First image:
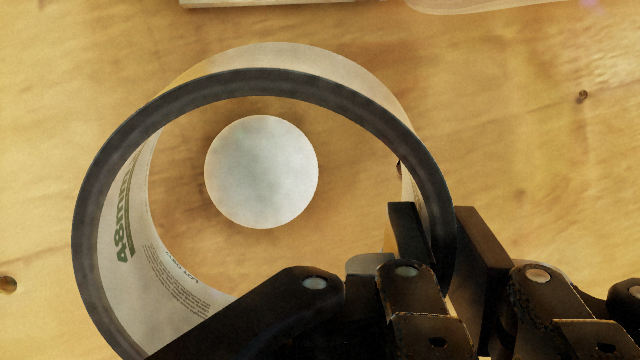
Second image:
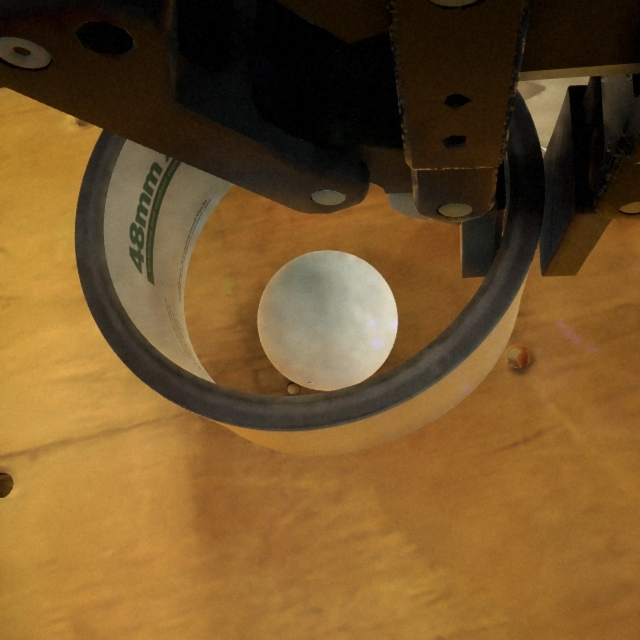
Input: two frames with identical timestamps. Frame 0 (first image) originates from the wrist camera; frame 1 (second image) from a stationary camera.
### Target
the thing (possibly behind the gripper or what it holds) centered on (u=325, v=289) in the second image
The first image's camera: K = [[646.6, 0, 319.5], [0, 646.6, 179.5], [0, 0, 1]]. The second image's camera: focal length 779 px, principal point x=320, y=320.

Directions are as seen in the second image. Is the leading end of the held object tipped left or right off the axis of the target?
Right
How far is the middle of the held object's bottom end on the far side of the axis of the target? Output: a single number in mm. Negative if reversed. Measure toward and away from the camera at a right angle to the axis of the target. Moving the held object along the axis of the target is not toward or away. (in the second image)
-0.5
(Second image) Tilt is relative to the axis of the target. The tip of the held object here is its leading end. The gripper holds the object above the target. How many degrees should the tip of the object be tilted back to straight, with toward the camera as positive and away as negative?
+8.0°
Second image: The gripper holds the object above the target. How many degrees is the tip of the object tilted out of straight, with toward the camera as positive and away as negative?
-8.0°
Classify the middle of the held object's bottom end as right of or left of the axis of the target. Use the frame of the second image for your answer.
Right
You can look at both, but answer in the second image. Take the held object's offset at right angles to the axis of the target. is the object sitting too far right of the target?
yes
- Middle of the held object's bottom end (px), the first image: x=273, y=188
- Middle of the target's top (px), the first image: x=264, y=181
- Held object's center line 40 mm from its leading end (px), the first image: x=262, y=240
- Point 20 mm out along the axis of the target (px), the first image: x=268, y=193
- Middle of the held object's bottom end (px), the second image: x=332, y=273
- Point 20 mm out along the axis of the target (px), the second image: x=323, y=252
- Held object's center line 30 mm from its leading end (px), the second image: x=310, y=227
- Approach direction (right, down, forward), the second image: [0.03, 0.42, 0.91]
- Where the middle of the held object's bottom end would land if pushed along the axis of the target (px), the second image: x=333, y=291
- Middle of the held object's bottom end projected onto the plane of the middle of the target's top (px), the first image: x=271, y=182
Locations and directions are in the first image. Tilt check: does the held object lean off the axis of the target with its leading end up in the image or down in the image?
Up
